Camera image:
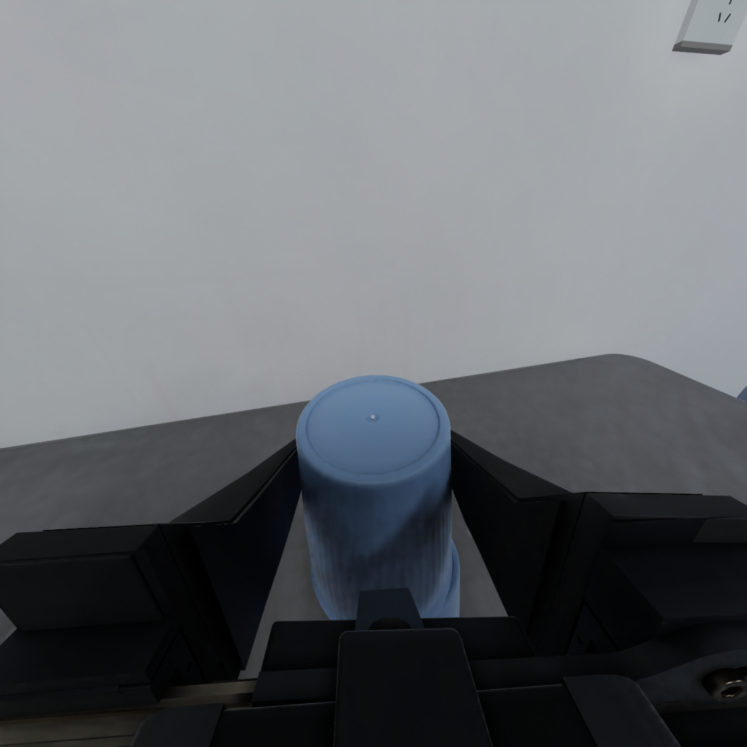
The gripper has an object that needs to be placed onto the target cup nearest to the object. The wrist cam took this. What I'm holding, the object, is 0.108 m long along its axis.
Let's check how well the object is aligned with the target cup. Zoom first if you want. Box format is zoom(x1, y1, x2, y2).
zoom(210, 260, 620, 670)
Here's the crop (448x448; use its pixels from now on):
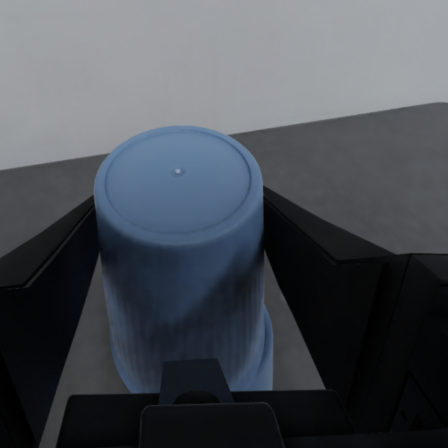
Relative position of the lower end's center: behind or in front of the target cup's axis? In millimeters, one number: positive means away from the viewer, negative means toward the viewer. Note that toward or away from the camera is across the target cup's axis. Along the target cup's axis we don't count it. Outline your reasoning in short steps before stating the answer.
Lower end at [186, 312], target cup at [221, 320]
Gap along the axis ≈ 12.0 mm
Pushed straight on, it lands at [186, 322]
Its miss has a component of 5.1 px toward the viewer
Scale that way ≈ 1.93 px/mm
Offset = 5.1 / 1.93 = 2.6 mm
Answer: -2.6
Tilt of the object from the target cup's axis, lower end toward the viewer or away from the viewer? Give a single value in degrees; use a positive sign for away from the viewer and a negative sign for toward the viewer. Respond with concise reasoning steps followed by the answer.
If it were straight, the object would be seen about 25° from end-on
It's seen about 22° from end-on
Its top leans 25 - 22 = 3° toward the viewer, so its lower end points away from the viewer
Answer: 3
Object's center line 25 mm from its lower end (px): [185, 290]
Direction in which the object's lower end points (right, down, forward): [0.04, 0.83, 0.56]
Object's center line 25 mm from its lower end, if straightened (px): [185, 287]
